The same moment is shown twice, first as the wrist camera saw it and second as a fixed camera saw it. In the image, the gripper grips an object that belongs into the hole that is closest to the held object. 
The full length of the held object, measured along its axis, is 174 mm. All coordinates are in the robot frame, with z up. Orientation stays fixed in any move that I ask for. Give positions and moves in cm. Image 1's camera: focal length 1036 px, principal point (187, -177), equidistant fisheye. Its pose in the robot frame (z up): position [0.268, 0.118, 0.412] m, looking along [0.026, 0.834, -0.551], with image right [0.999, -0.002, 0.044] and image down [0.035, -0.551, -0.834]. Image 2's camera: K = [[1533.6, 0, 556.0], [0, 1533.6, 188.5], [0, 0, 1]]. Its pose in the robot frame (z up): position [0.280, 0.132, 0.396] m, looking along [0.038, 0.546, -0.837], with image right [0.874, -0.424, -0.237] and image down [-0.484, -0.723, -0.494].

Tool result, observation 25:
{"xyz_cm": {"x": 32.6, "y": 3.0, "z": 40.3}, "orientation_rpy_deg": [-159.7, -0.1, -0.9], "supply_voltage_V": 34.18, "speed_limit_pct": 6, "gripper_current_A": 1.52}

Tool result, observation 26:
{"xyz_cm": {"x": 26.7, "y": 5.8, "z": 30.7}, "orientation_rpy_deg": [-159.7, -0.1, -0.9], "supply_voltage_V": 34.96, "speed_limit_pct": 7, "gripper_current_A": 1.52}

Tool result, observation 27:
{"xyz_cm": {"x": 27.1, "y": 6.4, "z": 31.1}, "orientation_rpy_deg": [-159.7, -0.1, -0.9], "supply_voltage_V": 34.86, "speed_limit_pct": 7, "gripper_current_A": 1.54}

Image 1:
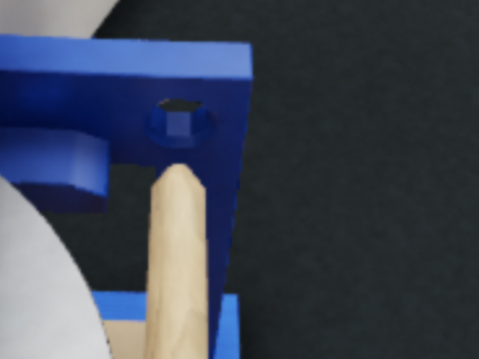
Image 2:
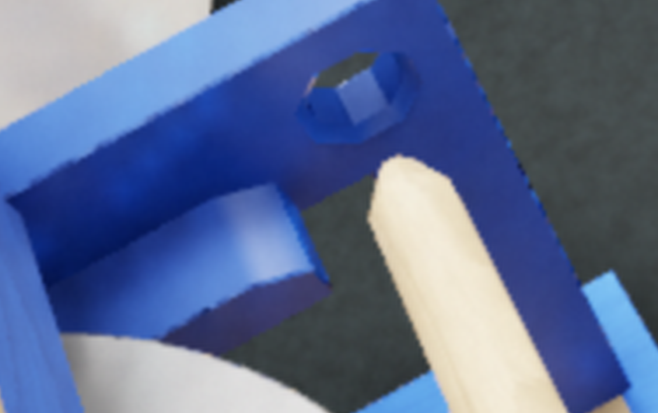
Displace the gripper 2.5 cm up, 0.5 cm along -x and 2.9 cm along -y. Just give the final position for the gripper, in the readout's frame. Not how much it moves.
{"x": 26.6, "y": 3.5, "z": 33.6}
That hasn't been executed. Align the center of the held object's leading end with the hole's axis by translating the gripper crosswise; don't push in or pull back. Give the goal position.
{"x": 27.1, "y": 6.4, "z": 31.3}
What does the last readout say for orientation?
[-159.7, -0.1, -0.9]
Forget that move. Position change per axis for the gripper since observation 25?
{"x": -5.5, "y": 3.4, "z": -9.2}
